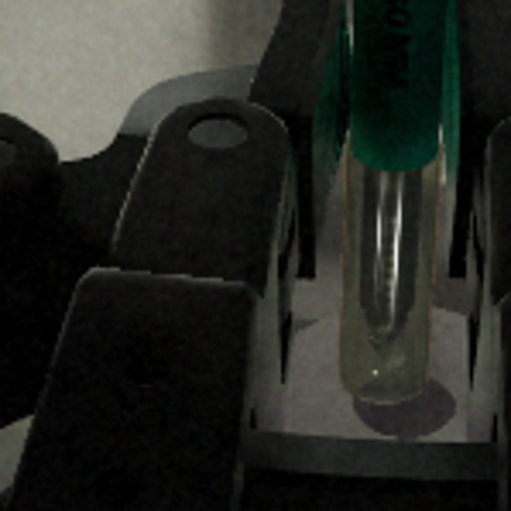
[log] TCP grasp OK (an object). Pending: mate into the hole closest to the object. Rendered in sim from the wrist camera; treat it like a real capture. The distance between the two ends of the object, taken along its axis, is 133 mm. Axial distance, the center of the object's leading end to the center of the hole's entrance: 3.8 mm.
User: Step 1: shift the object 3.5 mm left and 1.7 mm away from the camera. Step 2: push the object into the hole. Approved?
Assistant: No. That move goes the wrong way. Swing the object's tail end 7.8° towards the camera, pivoting on its leading end. Move the object 3.5 mm right and 1.7 mm away from the camera. Then guide it straight in.
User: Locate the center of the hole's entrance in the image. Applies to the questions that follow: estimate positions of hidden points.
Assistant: (404, 404)
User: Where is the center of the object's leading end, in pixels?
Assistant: (382, 396)
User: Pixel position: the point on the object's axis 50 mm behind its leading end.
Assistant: (396, 114)
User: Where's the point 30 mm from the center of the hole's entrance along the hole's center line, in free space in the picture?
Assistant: (415, 272)
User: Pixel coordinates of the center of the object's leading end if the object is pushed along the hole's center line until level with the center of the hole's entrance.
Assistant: (381, 410)
